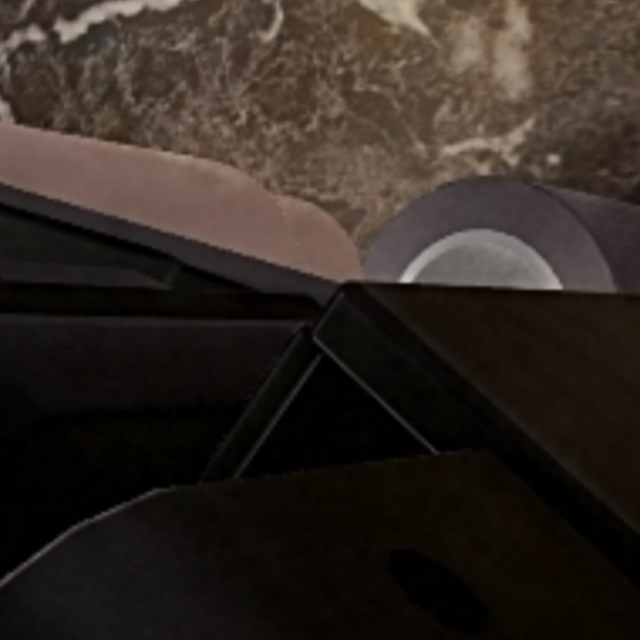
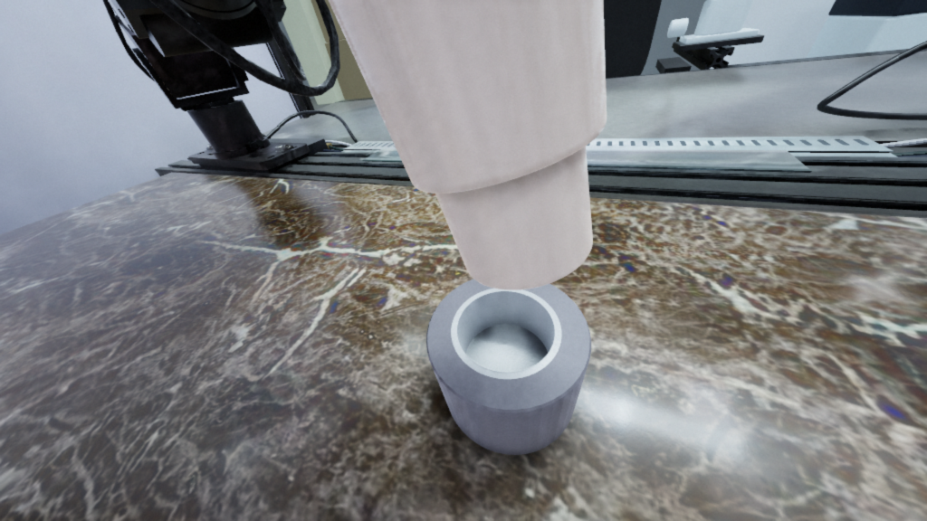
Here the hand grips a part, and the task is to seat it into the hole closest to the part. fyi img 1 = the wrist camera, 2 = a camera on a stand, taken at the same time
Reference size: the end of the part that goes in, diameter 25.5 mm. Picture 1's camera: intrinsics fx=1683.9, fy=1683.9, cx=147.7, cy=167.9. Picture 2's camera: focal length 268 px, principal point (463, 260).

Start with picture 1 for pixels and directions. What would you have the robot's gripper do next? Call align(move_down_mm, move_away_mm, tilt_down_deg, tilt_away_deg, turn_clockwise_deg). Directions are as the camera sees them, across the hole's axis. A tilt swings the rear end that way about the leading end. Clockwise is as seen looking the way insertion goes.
align(3.9, -6.4, -3, 13, 0)
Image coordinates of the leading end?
(281, 295)
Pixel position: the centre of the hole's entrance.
(472, 347)
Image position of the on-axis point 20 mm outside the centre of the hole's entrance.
(379, 337)
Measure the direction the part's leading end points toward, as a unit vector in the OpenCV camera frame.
[0.57, 0.08, 0.81]
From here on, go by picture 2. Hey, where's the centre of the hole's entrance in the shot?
(504, 326)
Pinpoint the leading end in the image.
(525, 251)
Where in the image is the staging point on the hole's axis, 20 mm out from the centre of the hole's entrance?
(501, 278)
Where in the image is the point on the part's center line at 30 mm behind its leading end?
(484, 87)
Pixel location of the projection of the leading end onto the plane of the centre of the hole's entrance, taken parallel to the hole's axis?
(523, 341)
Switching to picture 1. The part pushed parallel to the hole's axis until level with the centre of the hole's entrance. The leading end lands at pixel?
(438, 314)
